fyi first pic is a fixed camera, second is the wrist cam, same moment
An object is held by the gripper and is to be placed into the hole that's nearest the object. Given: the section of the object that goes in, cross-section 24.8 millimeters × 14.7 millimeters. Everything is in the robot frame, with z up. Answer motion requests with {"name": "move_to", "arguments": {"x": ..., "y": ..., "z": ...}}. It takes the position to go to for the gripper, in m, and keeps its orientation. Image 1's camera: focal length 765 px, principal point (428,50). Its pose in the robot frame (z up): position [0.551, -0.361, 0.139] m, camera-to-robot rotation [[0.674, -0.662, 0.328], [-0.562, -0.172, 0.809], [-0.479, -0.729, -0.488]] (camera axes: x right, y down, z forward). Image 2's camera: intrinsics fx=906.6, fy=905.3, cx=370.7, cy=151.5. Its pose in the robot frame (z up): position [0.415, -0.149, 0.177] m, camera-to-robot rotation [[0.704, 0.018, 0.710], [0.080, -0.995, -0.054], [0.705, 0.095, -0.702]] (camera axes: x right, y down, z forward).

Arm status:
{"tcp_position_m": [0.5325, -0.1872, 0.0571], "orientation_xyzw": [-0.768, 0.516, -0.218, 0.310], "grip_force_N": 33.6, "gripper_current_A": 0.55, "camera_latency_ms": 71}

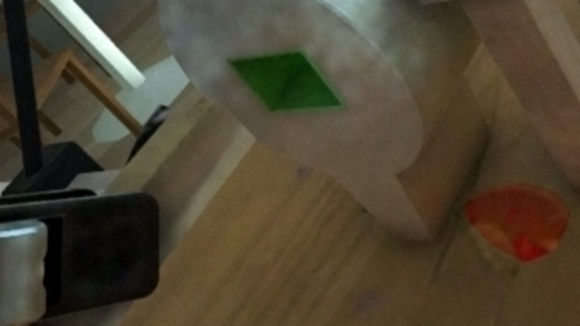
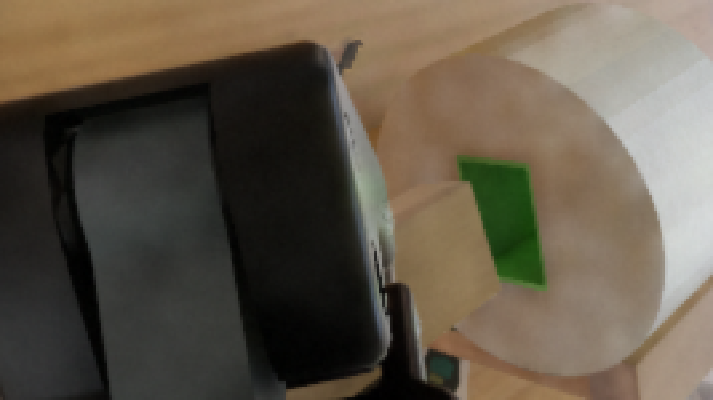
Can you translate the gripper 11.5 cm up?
{"name": "move_to", "arguments": {"x": 0.5325, "y": -0.1872, "z": 0.1721}}

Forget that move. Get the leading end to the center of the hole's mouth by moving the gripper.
{"name": "move_to", "arguments": {"x": 0.5538, "y": -0.1861, "z": 0.0517}}
